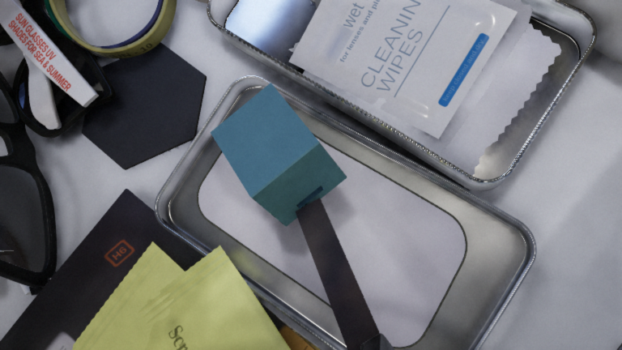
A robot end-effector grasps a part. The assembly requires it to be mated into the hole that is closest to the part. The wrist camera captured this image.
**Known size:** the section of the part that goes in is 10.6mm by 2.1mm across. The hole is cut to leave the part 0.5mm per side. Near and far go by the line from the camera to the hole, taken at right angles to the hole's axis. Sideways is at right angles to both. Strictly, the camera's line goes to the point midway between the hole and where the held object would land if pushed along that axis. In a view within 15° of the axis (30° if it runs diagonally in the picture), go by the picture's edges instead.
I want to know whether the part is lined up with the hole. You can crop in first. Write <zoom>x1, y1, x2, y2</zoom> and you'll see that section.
<zoom>240, 160, 380, 300</zoom>
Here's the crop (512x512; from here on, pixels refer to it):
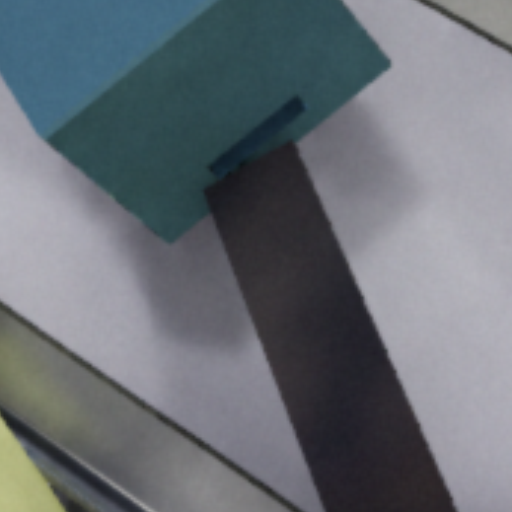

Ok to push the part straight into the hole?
Not yet. Swing the part's rear end 10° to the right, pivoting on its leading end. Twist it 7° anticlockwise, as seen from its rear end. Shift the part 2.4 mm to the right and 2.9 mm nearer to the camera. Then push it straight in.

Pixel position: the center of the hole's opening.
(257, 137)

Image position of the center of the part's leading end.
(249, 167)

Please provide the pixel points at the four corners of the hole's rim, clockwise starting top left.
(206, 167), (296, 94), (308, 107), (219, 179)

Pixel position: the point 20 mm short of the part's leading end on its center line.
(316, 325)

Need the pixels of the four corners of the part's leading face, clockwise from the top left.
(200, 185), (292, 139), (298, 149), (207, 195)

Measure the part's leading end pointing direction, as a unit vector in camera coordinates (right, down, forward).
[-0.32, -0.71, 0.62]

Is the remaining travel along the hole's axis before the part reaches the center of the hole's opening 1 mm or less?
yes

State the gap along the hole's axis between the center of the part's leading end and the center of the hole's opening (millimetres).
0.4 mm

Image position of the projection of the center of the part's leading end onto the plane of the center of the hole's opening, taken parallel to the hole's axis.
(247, 164)

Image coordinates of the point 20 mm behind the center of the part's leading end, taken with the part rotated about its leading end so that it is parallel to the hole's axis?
(349, 307)
